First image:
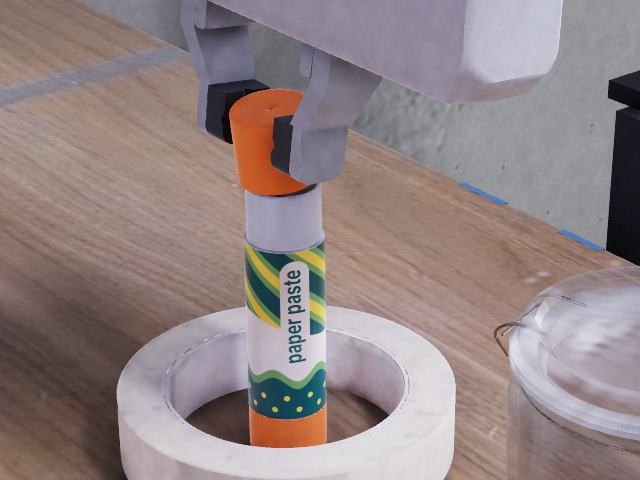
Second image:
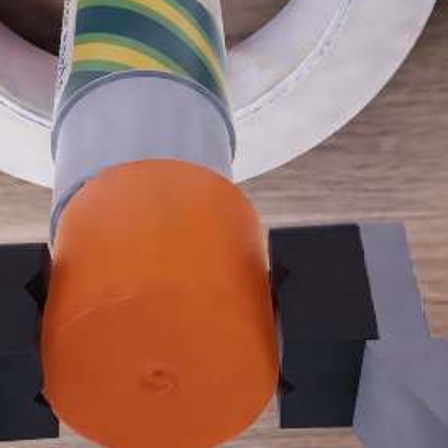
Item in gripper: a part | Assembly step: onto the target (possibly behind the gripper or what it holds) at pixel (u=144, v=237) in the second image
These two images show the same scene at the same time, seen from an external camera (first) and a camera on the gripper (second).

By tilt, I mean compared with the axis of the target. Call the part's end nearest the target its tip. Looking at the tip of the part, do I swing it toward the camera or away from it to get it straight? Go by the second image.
Toward
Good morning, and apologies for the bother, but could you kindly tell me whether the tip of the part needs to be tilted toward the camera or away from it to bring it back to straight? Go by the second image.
Toward
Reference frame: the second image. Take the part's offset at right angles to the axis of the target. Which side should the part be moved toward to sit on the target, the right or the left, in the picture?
left
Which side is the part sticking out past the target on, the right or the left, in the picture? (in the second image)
right
